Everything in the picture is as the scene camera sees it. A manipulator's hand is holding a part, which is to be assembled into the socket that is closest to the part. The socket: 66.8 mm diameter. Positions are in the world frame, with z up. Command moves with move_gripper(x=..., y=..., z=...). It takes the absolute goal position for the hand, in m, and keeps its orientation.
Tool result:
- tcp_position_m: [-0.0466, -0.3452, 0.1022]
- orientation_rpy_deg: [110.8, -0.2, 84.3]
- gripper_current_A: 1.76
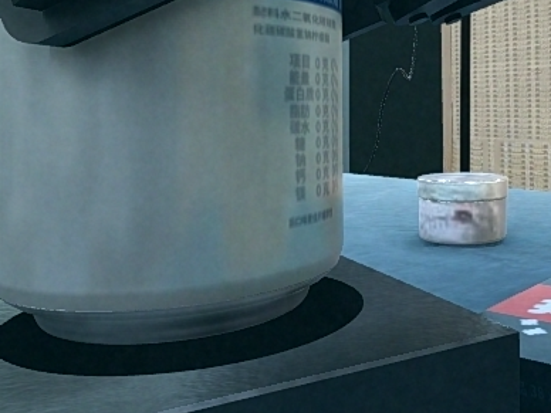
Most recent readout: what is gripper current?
1.76 A

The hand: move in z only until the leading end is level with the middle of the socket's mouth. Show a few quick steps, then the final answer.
Now at [-0.0466, -0.3452, 0.1022]
Move by [0.0000, 0.0000, -0.0010]
x: -0.0466 + 0.0000 = -0.0466
y: -0.3452 + 0.0000 = -0.3452
z: 0.1022 - 0.0010 = 0.1012
Answer: move_gripper(x=-0.0466, y=-0.3452, z=0.1012)

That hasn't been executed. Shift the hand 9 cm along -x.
move_gripper(x=-0.1366, y=-0.3452, z=0.1022)
